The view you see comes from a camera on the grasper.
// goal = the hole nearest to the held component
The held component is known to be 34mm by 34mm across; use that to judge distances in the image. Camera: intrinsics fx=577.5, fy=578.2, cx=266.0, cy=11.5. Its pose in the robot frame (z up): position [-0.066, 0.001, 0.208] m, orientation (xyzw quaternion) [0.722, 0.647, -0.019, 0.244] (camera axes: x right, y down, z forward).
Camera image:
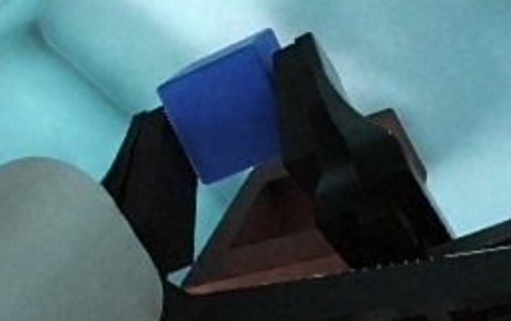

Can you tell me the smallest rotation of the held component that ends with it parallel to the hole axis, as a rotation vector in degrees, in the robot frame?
[-2, 6, 0]
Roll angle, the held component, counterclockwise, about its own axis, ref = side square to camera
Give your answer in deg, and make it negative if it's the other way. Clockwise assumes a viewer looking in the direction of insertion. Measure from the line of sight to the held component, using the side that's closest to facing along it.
-19
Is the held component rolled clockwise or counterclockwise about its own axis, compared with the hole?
counterclockwise
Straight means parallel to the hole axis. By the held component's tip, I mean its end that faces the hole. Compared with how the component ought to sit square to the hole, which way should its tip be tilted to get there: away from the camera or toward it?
Away from the camera
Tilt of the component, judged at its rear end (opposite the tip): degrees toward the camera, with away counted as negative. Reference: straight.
-5°
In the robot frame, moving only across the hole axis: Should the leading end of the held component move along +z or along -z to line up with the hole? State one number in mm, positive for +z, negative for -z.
0.0
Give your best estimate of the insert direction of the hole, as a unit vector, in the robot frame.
[0.94, 0.35, 0.00]
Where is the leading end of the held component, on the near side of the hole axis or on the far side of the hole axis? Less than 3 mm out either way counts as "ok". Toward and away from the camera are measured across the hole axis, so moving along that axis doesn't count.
ok
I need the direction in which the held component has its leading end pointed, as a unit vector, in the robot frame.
[0.93, 0.35, 0.11]
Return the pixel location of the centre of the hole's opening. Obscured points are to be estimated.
[291, 201]
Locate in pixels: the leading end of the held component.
[262, 148]
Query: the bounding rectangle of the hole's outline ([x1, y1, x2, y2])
[225, 155, 352, 251]
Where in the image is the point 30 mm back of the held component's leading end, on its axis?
[221, 66]
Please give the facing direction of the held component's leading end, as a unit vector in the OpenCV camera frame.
[0.43, 0.90, 0.04]
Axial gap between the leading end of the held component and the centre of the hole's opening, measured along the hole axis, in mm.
20.7 mm
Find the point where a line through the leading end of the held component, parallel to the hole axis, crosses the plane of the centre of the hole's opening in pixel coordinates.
[292, 201]
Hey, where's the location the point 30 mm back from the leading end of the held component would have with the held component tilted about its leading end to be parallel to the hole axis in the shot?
[217, 69]
